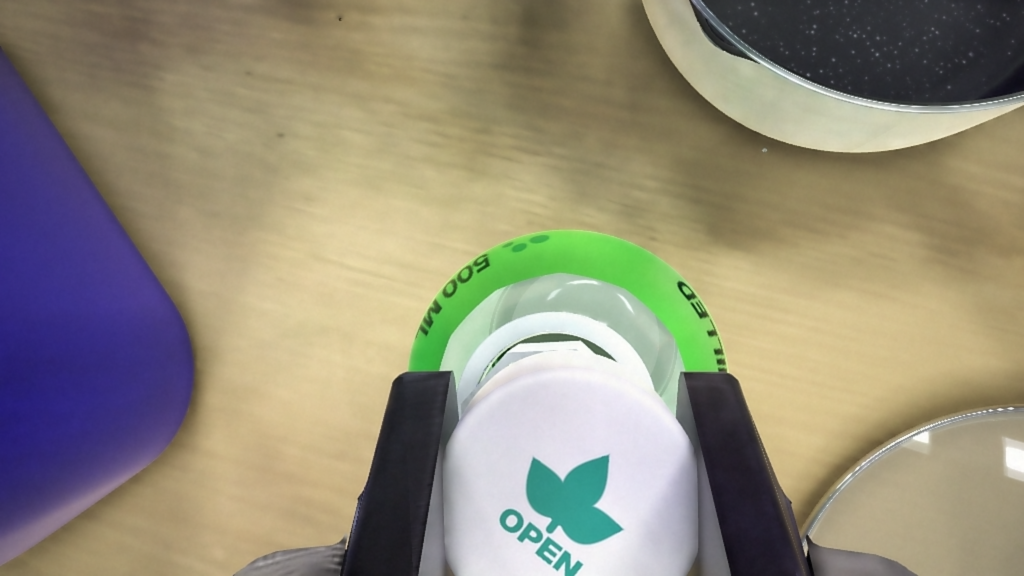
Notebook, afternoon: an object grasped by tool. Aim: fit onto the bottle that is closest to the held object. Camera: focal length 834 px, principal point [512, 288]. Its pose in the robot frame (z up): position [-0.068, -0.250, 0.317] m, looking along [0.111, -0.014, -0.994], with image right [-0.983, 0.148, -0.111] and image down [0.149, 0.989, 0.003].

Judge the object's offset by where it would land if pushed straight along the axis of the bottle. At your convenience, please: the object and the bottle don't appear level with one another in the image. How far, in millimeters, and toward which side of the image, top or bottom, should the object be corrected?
Toward the top, 3.0 mm
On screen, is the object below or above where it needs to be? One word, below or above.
below
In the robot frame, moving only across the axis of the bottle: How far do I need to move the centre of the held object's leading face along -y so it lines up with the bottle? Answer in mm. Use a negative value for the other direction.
3.4
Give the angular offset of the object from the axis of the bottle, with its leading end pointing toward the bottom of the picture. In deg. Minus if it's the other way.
0.3
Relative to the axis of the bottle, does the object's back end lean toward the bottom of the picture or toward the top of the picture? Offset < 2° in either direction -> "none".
none
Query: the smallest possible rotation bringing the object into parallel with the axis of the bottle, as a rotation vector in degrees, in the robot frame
[0, 3, 0]
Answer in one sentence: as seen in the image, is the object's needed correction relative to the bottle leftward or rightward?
Its needed correction is leftward.
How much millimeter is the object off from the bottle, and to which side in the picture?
2.8 mm to the right
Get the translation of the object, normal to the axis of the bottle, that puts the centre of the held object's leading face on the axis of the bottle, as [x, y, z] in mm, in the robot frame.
[2.3, -3.4, 0.0]
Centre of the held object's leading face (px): [566, 463]
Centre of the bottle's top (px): [546, 435]
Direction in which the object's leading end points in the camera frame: [0.05, 0.00, 1.00]
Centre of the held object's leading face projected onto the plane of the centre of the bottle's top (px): [567, 458]
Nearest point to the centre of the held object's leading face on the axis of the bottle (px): [545, 440]
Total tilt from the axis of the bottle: 3.4°
